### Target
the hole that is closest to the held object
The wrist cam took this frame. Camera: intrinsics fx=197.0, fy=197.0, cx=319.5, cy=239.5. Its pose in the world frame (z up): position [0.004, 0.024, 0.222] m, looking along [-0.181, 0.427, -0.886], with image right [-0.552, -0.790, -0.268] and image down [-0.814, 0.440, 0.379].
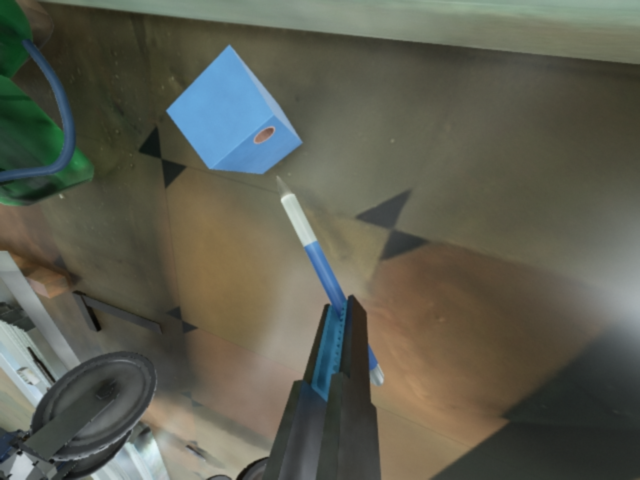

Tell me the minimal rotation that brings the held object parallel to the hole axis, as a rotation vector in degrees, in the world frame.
[0, -17, 0]

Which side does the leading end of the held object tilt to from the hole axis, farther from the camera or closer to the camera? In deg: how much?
15.5° farther

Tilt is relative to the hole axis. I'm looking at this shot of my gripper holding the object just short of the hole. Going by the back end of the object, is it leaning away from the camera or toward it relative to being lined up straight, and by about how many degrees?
Toward the camera, 15.5°

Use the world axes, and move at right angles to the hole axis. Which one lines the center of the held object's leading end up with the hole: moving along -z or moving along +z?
-z

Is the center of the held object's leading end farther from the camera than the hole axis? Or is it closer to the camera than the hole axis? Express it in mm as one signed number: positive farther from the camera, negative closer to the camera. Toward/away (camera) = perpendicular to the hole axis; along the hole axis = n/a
-4.4

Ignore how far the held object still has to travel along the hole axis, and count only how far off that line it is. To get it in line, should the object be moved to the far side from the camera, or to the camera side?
To the far side from the camera, 4.4 mm.

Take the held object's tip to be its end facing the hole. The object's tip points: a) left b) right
b

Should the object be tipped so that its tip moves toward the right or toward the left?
Its tip should move toward the left.

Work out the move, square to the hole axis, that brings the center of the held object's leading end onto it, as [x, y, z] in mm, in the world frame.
[0.0, -5.9, -7.5]

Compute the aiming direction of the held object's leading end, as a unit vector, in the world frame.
[0.96, 0.00, -0.29]
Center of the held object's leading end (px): (276,176)
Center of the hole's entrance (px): (264,135)
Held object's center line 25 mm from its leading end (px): (292,208)
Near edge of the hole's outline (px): (262,131)
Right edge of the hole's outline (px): (273,128)
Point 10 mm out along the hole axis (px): (273,148)
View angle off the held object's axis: 64.0°
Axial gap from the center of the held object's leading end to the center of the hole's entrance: 27.1 mm
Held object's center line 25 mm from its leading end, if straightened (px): (297,206)
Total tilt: 17.0°
